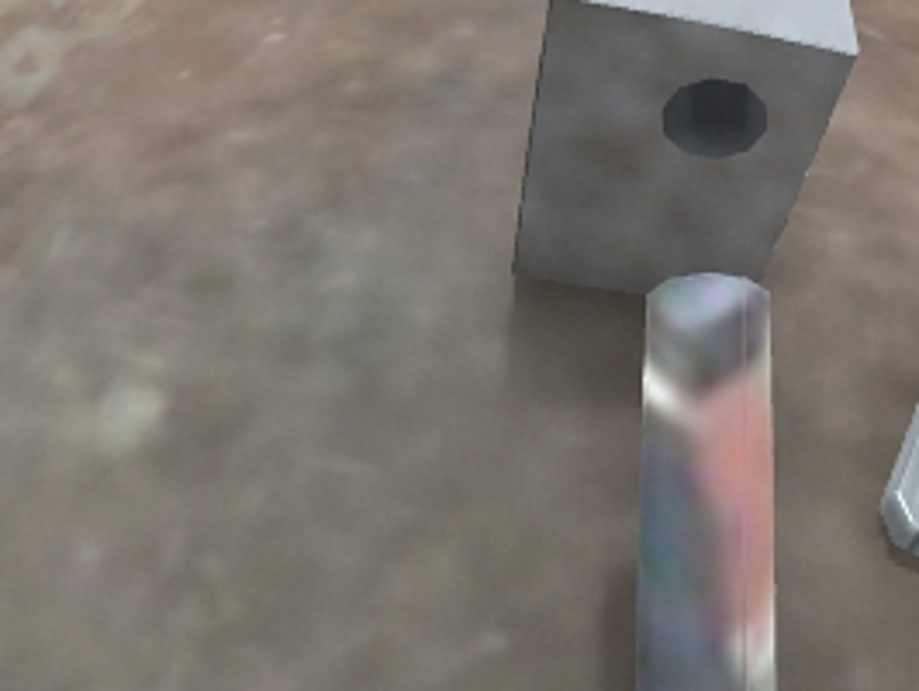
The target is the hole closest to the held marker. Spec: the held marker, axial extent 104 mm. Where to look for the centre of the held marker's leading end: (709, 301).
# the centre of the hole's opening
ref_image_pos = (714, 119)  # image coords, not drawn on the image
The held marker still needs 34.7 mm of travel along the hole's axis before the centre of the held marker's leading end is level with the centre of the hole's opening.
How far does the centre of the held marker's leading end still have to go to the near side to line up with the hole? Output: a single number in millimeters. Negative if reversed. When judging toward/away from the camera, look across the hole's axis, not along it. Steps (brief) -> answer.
Leading end at (709, 301), hole at (714, 119)
Gap along the axis ≈ 34.7 mm
Pushed straight in, it lands at (710, 110)
Its miss has a component of 9.6 px to the near side
Scale that way ≈ 5.53 px/mm
Offset = 9.6 / 5.53 = 1.7 mm
Final answer: -1.7

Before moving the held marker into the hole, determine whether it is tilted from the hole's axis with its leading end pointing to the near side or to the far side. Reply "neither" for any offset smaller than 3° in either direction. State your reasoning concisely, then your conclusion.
If it were straight, the held marker would be seen about 50° from end-on
It's seen about 63° from end-on
Its tail end leans 63 - 50 = 13° to the far side, so its leading end points to the near side
Final answer: near side
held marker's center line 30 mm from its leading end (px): (707, 562)
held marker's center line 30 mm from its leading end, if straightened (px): (707, 541)
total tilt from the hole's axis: 13°
